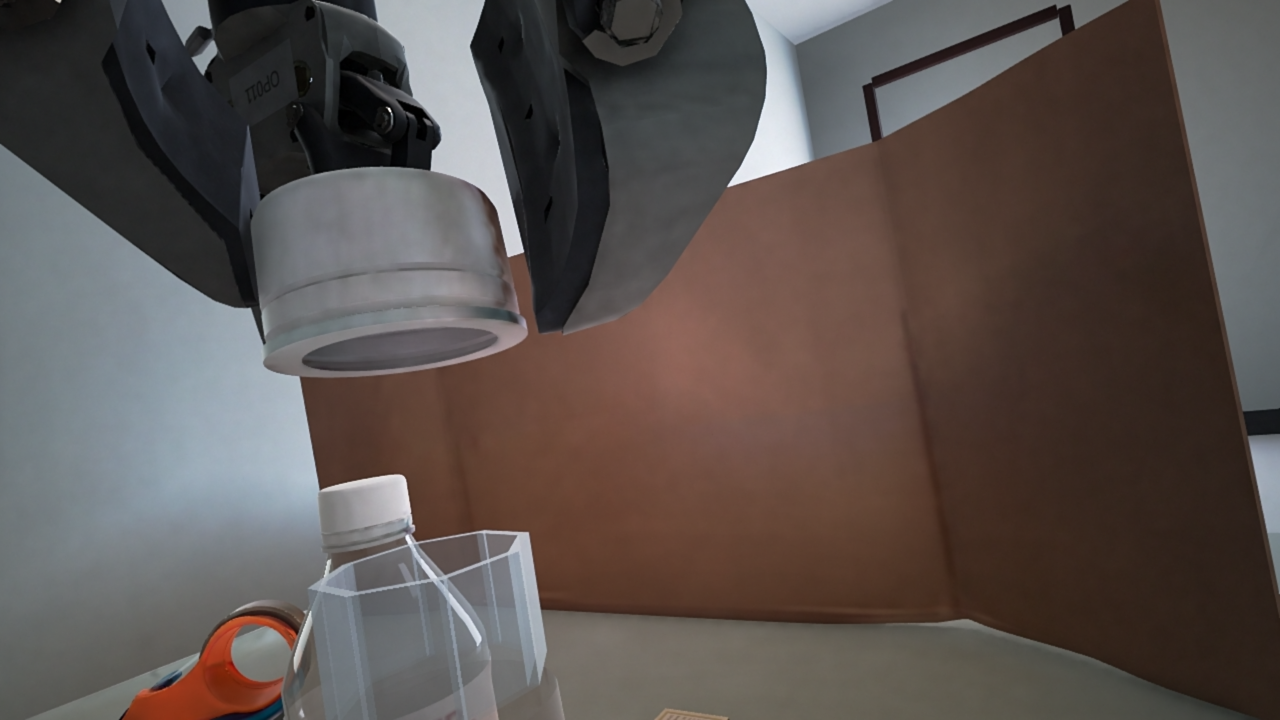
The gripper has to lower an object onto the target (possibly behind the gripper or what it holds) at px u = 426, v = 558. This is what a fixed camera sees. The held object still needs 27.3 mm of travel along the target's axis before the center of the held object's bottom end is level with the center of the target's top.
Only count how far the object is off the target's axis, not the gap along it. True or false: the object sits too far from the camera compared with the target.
True
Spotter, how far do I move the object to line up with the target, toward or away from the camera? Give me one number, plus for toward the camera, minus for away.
+2.8 mm
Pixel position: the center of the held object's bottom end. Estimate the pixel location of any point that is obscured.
(404, 351)
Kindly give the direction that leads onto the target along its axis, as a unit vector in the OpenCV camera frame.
[0.16, 0.99, -0.04]
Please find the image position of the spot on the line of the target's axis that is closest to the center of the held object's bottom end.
(395, 350)
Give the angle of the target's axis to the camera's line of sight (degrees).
78.9°
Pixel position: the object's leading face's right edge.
(526, 336)
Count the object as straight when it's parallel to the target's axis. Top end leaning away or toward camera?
away
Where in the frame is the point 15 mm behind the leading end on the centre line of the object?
(389, 246)
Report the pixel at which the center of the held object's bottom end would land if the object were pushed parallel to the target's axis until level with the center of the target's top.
(434, 551)
